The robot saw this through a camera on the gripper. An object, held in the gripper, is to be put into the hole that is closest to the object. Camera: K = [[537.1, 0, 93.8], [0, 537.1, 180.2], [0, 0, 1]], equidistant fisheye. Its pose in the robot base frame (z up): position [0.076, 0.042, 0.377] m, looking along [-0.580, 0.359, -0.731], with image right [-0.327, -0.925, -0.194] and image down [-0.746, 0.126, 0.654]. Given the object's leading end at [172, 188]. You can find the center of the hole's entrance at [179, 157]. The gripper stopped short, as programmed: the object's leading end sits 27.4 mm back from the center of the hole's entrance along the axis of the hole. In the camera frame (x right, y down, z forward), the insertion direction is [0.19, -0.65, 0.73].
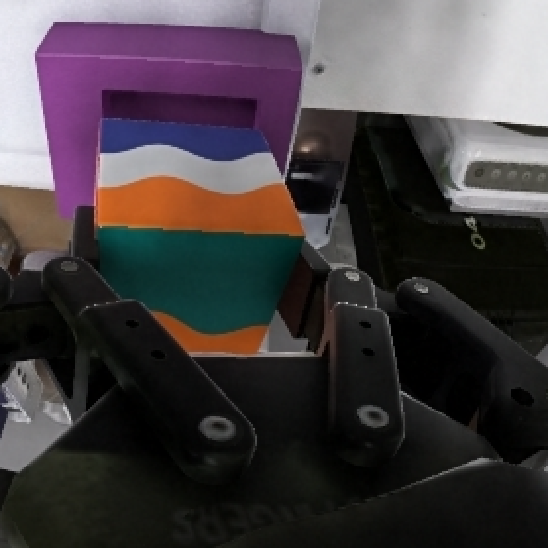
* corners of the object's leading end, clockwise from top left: [100, 116], [262, 128], [230, 248], [91, 241]
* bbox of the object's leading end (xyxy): [91, 116, 262, 248]
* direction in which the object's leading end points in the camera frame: [0.03, -0.58, 0.82]
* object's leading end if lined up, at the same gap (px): [173, 202]
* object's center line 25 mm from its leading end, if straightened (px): [165, 238]
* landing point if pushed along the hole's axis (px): [177, 144]
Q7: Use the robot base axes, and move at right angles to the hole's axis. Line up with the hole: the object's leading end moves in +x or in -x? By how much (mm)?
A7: 7 mm -x
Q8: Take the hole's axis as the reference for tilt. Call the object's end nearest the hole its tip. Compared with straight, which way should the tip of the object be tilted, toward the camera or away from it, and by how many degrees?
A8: Toward the camera, 7°
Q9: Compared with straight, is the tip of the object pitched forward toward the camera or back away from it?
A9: The tip is pitched back away from the camera.
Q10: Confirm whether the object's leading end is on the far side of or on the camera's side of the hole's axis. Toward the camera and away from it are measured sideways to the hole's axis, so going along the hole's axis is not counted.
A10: camera's side
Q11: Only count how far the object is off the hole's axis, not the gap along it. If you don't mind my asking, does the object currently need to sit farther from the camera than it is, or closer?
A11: farther
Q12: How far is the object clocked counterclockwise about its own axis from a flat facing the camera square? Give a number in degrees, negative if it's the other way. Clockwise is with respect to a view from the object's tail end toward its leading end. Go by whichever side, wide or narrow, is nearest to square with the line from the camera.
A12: -15
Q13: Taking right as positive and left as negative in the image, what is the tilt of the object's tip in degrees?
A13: -10°
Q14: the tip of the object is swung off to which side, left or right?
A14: left
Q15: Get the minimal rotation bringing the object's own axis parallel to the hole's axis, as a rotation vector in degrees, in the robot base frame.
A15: [-11, -3, 0]
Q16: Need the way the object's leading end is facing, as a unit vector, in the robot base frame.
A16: [-0.05, 0.19, -0.98]
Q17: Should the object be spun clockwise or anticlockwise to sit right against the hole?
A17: anticlockwise
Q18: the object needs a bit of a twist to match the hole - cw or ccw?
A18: ccw
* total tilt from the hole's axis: 12 degrees
